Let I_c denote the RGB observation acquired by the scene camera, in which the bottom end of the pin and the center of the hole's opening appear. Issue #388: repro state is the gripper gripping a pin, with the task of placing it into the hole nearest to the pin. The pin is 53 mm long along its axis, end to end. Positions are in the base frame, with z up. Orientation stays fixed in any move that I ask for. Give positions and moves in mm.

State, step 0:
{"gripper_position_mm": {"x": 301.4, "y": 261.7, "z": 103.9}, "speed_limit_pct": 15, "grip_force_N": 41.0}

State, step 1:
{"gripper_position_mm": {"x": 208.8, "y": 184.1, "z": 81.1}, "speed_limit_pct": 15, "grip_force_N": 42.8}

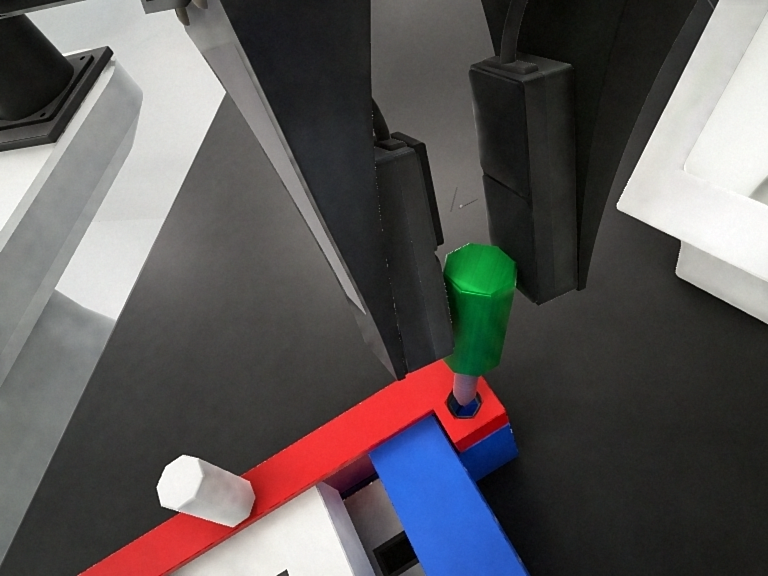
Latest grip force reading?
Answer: 42.8 N

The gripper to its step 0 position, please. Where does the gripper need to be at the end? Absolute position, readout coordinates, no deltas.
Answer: {"x": 301.4, "y": 261.7, "z": 103.9}
